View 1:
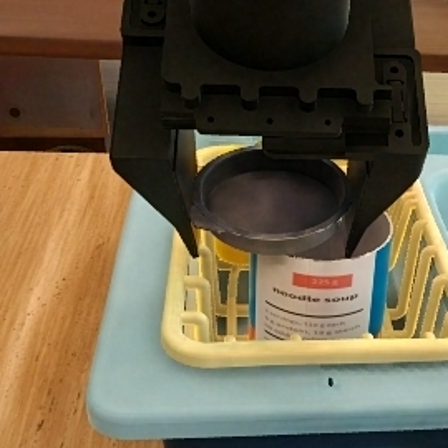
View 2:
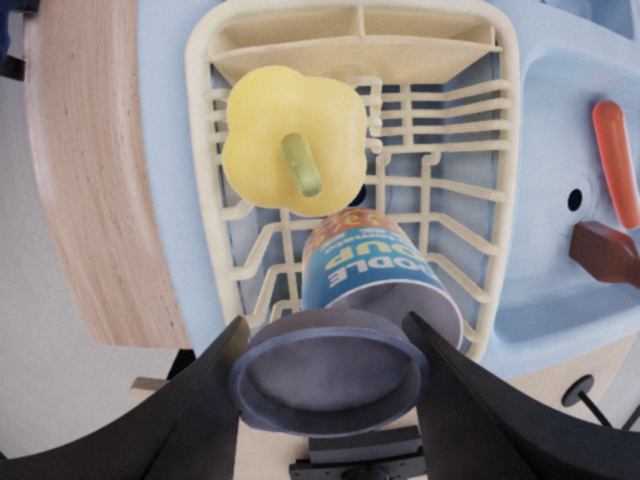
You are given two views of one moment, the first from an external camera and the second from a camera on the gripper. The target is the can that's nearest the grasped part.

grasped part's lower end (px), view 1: (273, 210)
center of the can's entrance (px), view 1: (322, 223)
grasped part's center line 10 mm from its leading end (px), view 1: (273, 191)
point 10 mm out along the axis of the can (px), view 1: (324, 203)
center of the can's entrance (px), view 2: (385, 351)
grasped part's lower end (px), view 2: (328, 369)
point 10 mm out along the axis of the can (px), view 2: (391, 370)
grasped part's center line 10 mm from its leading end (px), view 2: (329, 392)
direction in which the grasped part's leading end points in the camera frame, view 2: [-0.03, -0.50, 0.87]
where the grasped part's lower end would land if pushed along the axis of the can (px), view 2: (327, 357)
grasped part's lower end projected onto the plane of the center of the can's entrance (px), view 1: (272, 222)

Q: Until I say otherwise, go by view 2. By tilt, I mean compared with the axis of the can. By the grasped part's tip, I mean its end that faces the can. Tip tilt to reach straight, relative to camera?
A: 7.5° away from the camera.

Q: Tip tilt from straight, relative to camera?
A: 7.5° toward the camera.

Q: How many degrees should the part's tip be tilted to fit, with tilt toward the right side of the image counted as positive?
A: -2.5°

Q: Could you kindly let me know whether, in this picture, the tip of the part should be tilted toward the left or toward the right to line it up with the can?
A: The tip should be tilted toward the left.
